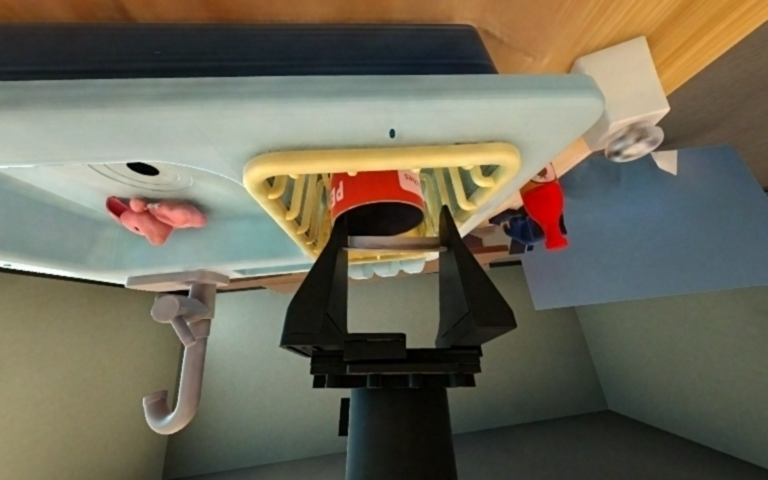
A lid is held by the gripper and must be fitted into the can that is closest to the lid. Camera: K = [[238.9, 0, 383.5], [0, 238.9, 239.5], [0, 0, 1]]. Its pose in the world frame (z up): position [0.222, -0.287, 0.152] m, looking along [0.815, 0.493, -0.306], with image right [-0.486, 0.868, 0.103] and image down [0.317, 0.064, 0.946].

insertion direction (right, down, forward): [-0.10, -0.95, 0.31]
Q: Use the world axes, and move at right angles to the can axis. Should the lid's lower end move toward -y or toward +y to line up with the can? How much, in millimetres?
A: -y, 7.9 mm
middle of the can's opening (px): [379, 222]
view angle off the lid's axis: 89.9°
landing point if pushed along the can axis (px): [392, 221]
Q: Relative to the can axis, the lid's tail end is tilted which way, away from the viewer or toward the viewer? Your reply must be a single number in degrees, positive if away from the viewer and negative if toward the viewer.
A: 18.5
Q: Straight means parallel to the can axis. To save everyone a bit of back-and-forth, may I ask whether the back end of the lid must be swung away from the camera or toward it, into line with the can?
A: Toward
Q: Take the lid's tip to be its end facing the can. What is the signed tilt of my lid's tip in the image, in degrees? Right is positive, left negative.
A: 7.1°
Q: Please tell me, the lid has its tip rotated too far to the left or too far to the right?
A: Too far to the right.
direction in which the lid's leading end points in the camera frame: [0.01, -1.00, -0.01]
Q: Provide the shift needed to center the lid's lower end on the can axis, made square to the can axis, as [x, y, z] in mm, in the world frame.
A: [4.0, -7.9, 0.0]
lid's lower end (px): [394, 236]
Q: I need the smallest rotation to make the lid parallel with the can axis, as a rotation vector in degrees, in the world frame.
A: [4, -19, 0]
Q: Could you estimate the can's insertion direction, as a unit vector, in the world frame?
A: [0.00, 0.00, -1.00]
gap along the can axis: 10.5 mm
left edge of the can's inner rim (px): [335, 227]
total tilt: 19.7°
